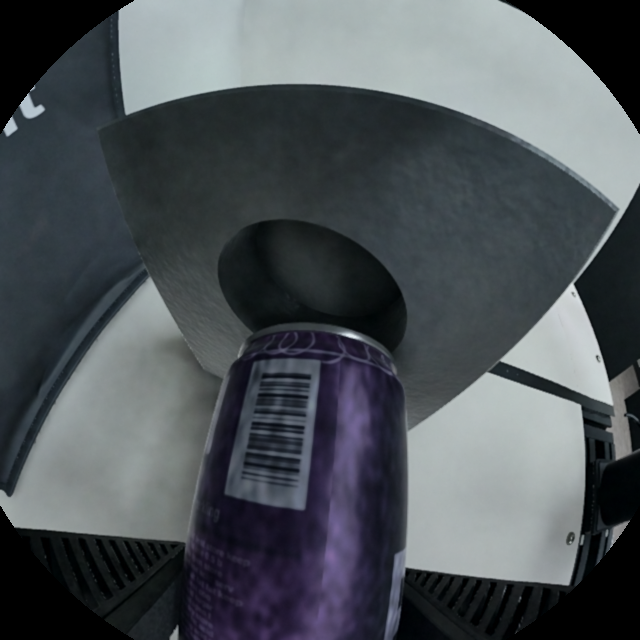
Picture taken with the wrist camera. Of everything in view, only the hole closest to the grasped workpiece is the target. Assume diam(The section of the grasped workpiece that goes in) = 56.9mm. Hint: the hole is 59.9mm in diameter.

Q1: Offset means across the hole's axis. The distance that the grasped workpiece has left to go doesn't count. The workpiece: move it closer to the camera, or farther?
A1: Closer

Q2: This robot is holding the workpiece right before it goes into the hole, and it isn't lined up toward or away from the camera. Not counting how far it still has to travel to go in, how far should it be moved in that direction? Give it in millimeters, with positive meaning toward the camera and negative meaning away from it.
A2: +17.4 mm

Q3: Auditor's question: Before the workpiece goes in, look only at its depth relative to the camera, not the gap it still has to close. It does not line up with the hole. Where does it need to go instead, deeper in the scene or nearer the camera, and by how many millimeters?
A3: Nearer the camera, 17.4 mm

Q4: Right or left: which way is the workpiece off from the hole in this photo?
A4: It's off to the right.

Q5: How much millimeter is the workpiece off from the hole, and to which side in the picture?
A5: 11.0 mm to the right

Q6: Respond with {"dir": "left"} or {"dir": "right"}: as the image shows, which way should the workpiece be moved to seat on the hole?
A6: {"dir": "left"}

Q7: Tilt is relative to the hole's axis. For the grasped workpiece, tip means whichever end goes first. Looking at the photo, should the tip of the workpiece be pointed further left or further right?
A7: It should be pointed further right.

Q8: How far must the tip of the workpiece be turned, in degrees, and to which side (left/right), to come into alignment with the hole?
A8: 13 degrees, right

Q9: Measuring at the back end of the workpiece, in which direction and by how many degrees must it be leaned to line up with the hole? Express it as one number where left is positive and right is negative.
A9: +13°

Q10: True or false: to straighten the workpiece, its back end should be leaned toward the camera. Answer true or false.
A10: false
